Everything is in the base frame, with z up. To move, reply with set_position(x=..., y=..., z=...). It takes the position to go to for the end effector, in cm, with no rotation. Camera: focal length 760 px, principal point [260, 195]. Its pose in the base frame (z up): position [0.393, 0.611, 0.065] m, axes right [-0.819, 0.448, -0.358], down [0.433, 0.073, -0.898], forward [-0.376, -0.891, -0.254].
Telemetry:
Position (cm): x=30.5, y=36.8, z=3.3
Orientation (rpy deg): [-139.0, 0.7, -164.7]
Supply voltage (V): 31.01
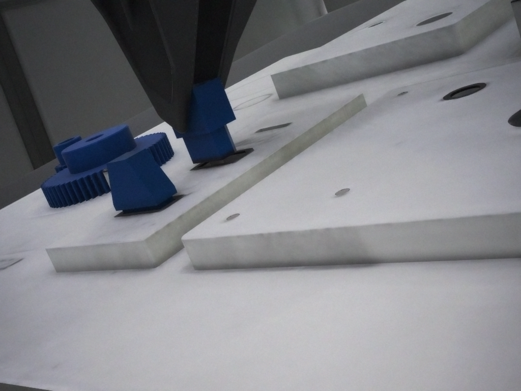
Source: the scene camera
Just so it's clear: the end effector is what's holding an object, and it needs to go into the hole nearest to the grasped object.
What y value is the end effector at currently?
36.8 cm
